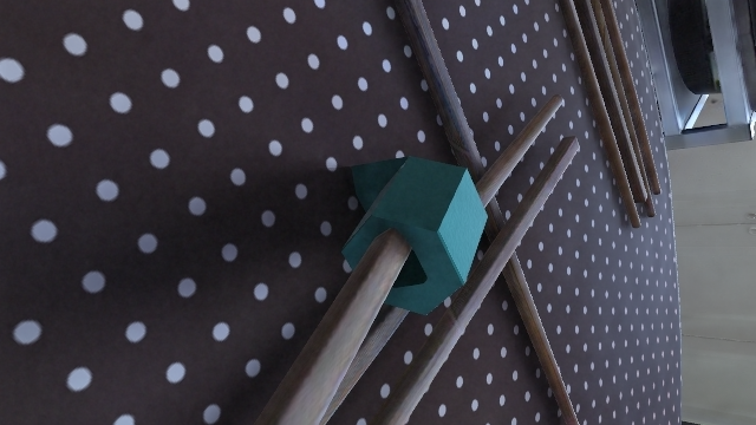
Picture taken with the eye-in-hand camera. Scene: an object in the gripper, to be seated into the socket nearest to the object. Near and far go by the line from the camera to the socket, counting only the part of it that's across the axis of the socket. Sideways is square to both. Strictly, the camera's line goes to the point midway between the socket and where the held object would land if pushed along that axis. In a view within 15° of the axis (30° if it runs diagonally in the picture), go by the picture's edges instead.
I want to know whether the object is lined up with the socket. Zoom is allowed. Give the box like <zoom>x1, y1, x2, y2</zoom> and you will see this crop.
<zoom>290, 160, 500, 370</zoom>
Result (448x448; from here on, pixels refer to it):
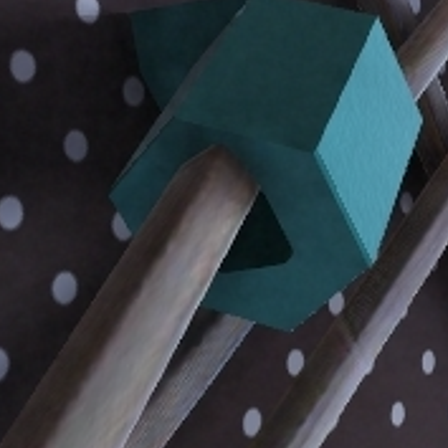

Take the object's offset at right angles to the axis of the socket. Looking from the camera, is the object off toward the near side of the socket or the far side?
Near side

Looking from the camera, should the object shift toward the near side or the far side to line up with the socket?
Far side

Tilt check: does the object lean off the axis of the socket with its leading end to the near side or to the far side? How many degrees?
4° to the far side

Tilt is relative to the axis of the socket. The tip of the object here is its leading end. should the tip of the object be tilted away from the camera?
no

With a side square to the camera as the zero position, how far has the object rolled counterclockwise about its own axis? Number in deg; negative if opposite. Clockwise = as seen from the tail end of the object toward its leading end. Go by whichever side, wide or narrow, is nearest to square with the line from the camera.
-23

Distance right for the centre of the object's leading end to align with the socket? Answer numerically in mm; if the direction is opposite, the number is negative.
4

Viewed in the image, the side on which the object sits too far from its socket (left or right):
Left

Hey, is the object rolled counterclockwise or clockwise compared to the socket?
Counterclockwise

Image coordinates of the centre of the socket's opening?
(234,230)

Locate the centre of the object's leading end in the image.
(220,176)

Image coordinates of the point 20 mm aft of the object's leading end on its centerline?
(144,305)

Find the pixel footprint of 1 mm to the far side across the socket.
7.3

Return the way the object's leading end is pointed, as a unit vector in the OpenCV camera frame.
[0.33, -0.48, 0.81]

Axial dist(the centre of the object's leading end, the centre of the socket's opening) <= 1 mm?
Yes

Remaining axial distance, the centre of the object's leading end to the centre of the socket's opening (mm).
0 mm

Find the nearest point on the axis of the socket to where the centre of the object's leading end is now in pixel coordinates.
(233,231)

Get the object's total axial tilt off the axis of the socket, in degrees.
4
